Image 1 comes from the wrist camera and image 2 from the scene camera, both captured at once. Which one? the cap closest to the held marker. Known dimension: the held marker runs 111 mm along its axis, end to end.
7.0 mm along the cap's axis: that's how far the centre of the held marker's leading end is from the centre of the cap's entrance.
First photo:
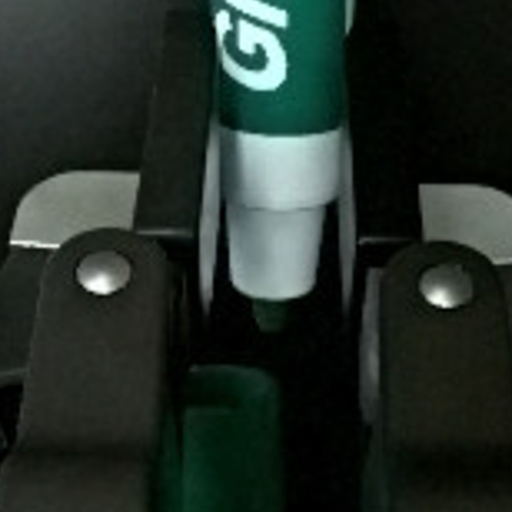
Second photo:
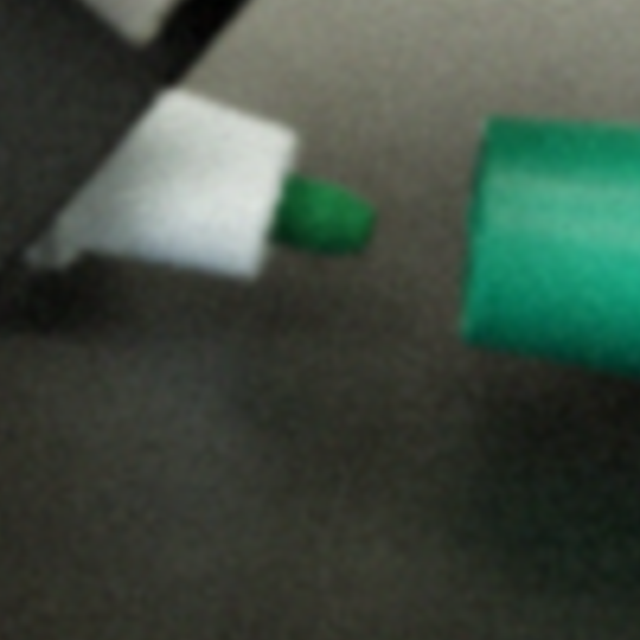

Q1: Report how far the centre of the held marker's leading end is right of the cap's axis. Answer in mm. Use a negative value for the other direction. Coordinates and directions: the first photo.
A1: 8
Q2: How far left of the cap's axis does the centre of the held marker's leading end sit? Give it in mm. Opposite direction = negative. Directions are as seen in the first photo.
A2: -8
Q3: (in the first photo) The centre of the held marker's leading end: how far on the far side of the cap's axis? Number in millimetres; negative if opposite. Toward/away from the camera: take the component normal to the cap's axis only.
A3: 3
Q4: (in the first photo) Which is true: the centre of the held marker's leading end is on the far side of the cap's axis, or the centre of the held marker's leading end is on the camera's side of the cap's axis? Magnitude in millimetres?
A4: Far side, 3 mm
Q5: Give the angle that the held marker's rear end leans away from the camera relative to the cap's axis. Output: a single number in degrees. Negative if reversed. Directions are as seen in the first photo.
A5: -8
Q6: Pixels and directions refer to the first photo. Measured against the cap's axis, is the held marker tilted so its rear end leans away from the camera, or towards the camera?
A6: Towards
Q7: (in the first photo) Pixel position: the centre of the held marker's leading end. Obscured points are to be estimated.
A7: (271, 328)
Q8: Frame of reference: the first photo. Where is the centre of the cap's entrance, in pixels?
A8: (217, 386)
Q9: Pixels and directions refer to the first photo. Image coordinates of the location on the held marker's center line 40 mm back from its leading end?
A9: (281, 43)
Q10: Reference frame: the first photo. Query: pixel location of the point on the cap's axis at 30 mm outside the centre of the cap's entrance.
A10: (205, 173)
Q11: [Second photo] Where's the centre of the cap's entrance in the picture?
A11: (474, 227)
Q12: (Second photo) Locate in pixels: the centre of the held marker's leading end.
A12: (372, 232)
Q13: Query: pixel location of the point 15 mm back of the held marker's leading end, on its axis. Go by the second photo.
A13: (172, 178)
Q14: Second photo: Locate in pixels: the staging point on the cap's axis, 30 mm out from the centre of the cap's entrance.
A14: (37, 180)
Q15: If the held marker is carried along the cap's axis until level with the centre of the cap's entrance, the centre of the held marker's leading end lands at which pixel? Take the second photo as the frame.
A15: (467, 242)
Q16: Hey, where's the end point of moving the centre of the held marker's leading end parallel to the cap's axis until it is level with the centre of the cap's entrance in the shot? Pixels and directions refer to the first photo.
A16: (273, 374)
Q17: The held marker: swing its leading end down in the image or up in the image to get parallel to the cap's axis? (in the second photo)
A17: Up
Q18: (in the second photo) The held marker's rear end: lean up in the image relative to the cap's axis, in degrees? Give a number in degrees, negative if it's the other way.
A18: 9
